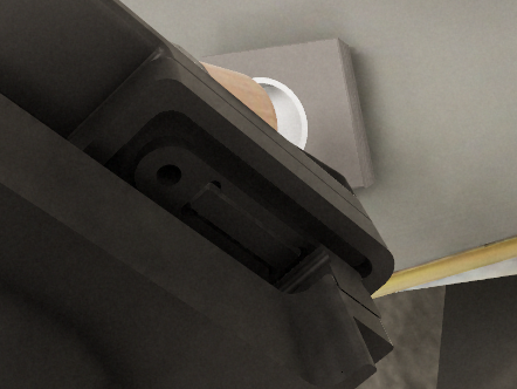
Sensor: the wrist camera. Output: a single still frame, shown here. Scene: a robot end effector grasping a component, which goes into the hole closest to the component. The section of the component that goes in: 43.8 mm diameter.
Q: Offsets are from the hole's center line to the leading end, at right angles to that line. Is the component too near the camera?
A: Yes

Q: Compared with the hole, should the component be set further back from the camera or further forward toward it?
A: Further back

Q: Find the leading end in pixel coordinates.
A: (227, 124)

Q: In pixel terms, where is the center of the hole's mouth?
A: (261, 124)

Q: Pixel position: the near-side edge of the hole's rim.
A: (301, 125)

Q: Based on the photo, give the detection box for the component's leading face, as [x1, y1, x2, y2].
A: [182, 71, 278, 181]

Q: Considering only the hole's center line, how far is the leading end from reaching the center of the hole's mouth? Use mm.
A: 86 mm

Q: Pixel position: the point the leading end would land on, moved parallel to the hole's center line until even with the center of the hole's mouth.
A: (286, 125)

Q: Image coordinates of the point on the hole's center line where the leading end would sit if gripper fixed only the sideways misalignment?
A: (197, 123)
